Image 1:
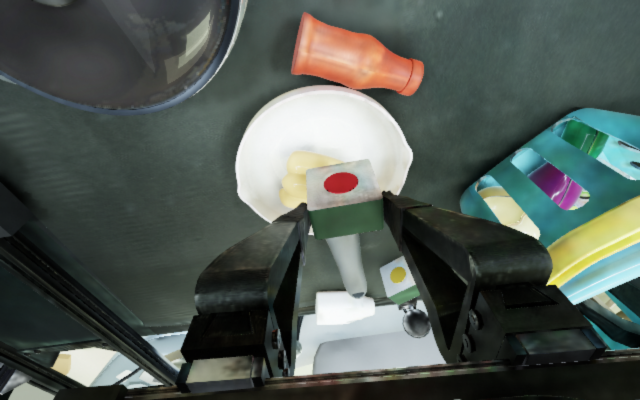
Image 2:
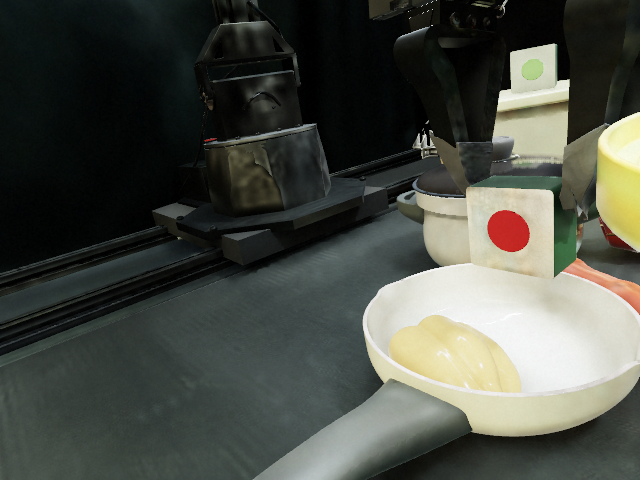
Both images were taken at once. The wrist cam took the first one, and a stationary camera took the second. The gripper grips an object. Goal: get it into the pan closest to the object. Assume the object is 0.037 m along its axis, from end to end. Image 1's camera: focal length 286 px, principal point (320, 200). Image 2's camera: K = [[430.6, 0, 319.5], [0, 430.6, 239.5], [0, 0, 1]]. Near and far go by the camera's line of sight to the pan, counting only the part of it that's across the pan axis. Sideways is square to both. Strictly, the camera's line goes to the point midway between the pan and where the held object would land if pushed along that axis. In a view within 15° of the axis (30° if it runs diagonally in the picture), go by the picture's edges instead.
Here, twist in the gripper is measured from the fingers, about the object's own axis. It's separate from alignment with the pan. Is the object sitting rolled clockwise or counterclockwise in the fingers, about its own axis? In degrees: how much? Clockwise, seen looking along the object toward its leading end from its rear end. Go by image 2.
Counterclockwise, 4°
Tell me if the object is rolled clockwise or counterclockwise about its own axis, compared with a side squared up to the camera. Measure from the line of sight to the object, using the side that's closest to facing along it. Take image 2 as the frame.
Clockwise
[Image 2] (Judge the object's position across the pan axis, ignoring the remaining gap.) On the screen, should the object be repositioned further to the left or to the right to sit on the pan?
It should be repositioned further to the left.
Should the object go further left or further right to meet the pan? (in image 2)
left
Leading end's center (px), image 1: (339, 178)
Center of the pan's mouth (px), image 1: (323, 175)
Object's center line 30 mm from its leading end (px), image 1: (345, 211)
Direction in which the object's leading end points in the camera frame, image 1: [-0.06, -0.63, 0.77]
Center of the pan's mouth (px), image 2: (488, 313)
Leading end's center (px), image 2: (521, 263)
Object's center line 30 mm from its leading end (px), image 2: (519, 197)
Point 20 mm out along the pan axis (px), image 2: (486, 273)
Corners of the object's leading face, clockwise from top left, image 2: (471, 264), (495, 249), (576, 262), (554, 280)
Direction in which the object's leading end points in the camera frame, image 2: [0.17, 0.94, 0.30]
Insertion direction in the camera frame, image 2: [0.17, 0.94, 0.31]
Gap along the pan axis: 22.5 mm
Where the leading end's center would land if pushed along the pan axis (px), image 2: (522, 308)
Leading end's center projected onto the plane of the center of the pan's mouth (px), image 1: (335, 158)
